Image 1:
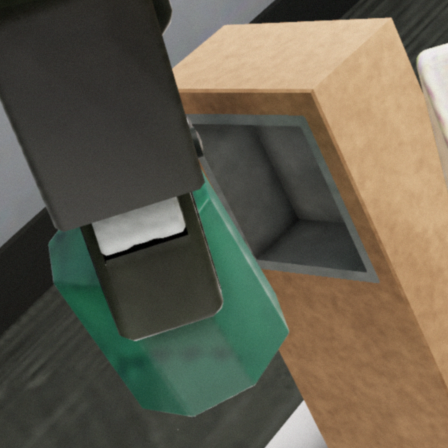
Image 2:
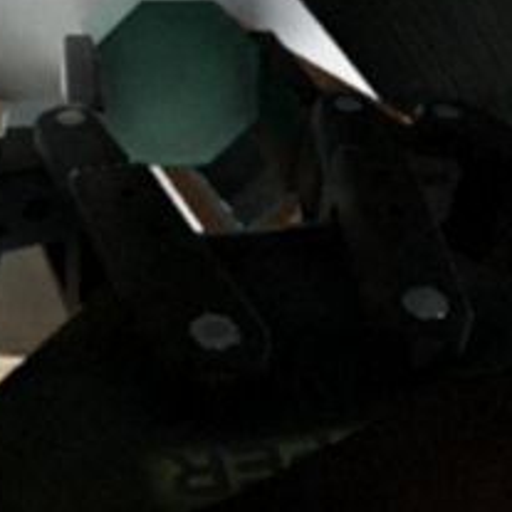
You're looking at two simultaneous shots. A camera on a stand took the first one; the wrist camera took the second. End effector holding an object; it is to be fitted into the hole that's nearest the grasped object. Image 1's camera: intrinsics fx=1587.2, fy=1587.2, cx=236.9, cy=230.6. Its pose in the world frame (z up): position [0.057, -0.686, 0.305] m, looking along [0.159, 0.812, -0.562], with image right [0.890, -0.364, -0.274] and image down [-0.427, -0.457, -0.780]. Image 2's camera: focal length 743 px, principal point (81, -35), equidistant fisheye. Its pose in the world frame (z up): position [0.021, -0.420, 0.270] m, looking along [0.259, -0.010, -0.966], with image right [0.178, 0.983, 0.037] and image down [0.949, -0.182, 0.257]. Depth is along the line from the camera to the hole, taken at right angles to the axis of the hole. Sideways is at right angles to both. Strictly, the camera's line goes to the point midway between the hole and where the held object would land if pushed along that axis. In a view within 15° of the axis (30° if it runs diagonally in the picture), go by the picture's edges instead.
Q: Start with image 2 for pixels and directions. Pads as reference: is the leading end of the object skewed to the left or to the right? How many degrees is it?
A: right, 44°

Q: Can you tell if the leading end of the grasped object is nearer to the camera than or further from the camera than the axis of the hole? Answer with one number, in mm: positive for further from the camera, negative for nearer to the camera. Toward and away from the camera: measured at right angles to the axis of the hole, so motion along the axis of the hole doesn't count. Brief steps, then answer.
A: Image 2: leading end at (214, 115), hole at (270, 149)
Image 1: leading end at (212, 227), hole at (276, 197)
Let g be the gap along the axis, d the offset away from image 2's camera, and s the offset to the right in image 2
s ≈ -6.0 mm
In image 2 it looks 15.3 mm out along the axis: 0.84 g + 0.55 d + 0.01 s = 15.3
In image 1 it looks -4.9 mm across the axis (down is positive): 0.82 d - 0.58 s = -4.9
Solving: g = 25.0 mm, d = -10.2 mm
Answer: -10.2

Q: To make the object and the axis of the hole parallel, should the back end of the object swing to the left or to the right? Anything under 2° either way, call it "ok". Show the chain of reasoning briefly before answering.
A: Leading end at (214, 115)
30 mm back along its center line: (131, 31)
If it were straight, that would be at (143, 27)
The difference has a component of 12.7 px to the left
At about 4.25 px/mm, that's 12.7 / 4.25 = 3.0 mm
Its back end leans asin(3.0 / 30) = 6° that way, so its leading end points to the right
Answer: right

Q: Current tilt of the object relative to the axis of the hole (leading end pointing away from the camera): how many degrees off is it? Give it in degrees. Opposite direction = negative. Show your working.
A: If it were straight, the object would be seen about 62° from end-on
It's seen about 68° from end-on
Its back end leans 68 - 62 = 6° further from the camera, so its leading end points nearer to the camera
Answer: -6

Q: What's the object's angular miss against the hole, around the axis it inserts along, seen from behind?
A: 3 degrees clockwise

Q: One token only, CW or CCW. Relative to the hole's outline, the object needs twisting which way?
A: CCW

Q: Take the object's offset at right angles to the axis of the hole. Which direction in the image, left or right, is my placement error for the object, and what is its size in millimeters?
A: Left, 6.0 mm

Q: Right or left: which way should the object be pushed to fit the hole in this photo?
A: It should be pushed to the right.

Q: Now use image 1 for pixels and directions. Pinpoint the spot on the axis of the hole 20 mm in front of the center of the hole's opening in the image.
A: (223, 247)

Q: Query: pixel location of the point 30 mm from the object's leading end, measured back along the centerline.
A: (139, 324)

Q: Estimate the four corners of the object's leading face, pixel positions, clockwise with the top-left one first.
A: (141, 160), (202, 161), (281, 293), (221, 288)

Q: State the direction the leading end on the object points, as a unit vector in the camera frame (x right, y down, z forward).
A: [0.51, -0.69, 0.52]

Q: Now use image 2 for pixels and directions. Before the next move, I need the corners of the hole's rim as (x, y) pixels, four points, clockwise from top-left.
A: (192, 166), (290, 82), (359, 128), (243, 229)

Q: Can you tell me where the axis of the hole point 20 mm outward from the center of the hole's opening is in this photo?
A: (231, 99)

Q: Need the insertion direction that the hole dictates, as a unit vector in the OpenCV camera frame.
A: [0.61, 0.76, 0.23]

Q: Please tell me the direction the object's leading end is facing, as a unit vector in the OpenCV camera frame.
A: [0.69, 0.71, 0.11]

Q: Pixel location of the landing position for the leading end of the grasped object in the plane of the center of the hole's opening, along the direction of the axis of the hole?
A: (265, 180)

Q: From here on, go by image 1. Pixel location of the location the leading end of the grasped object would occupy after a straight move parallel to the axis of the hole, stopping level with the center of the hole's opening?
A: (280, 164)

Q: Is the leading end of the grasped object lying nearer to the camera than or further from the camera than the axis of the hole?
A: nearer

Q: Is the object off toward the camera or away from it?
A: toward
